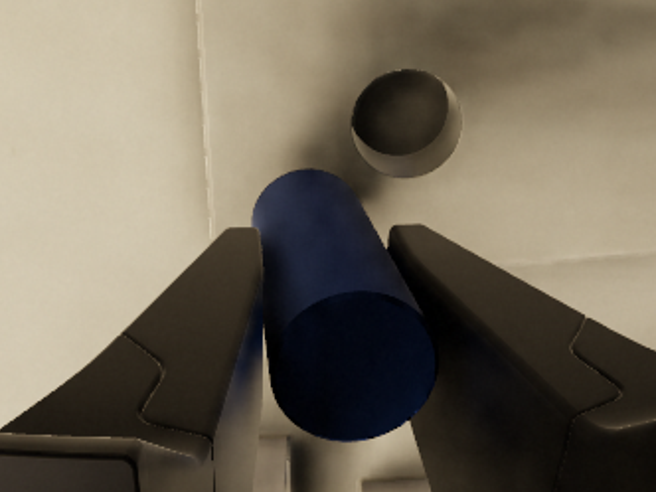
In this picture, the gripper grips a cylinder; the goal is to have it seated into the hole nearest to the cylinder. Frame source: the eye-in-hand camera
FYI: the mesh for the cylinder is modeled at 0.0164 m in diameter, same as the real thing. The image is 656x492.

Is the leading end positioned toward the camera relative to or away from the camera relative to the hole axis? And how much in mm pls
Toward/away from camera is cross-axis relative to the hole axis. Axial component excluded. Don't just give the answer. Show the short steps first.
Leading end at [307, 221], hole at [407, 124]
Gap along the axis ≈ 7.3 mm
Pushed straight in, it lands at [307, 206]
Its miss has a component of 62.1 px away from the camera
Scale that way ≈ 6.29 px/mm
Offset = 62.1 / 6.29 = 9.9 mm
=> Away, 9.9 mm
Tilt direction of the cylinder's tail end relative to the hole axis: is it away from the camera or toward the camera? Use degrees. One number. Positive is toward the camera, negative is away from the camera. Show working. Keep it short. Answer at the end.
Leading end at [307, 221]
30 mm back along its center line: [332, 298]
If it were straight, that would be at [305, 304]
The difference has a component of 1.0 px toward the camera
At about 7.91 px/mm, that's 1.0 / 7.91 = 0.1 mm
Its tail end leans asin(0.1 / 30) = 0° that way
=> 0
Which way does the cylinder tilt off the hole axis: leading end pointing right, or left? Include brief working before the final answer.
Leading end at [307, 221]
30 mm back along its center line: [332, 298]
If it were straight, that would be at [305, 304]
The difference has a component of 27.0 px right
At about 8.7 px/mm, that's 27.0 / 8.7 = 3.1 mm
Its tail end leans asin(3.1 / 30) = 6° that way, so its leading end points left
=> Left
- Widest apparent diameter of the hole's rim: 111 px
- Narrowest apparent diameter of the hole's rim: 106 px
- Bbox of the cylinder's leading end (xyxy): [251, 168, 362, 273]
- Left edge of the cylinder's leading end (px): [252, 233]
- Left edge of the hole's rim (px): [352, 135]
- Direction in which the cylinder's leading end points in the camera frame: [-0.06, -0.12, 0.99]
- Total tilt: 6 degrees
